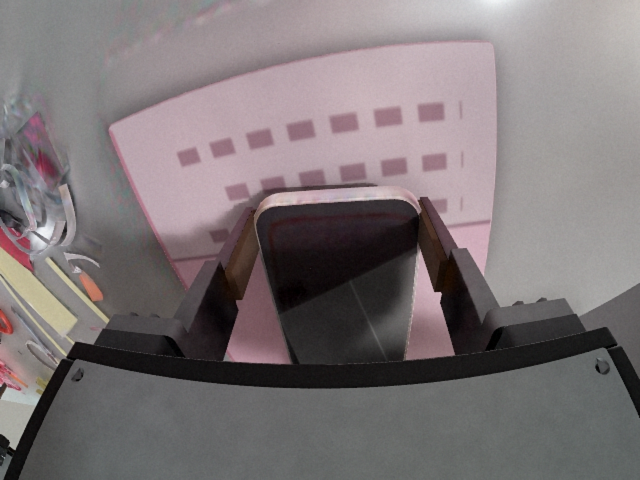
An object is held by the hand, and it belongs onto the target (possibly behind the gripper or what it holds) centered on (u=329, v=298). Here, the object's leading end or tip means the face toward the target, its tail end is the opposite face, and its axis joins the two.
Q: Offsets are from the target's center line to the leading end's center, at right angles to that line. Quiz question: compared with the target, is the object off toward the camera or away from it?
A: Toward it

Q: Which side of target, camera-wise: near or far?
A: Near.

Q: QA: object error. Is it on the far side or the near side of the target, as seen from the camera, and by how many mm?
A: Near side, 9.2 mm

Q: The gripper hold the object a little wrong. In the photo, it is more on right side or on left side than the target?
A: Right side

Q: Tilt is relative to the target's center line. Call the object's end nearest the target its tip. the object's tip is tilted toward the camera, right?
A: no

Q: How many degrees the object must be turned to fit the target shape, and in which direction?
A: 5° counterclockwise

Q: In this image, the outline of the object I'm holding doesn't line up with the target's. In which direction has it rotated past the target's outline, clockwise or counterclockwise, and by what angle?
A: Clockwise, 5°.

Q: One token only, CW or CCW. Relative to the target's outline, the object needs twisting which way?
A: CCW
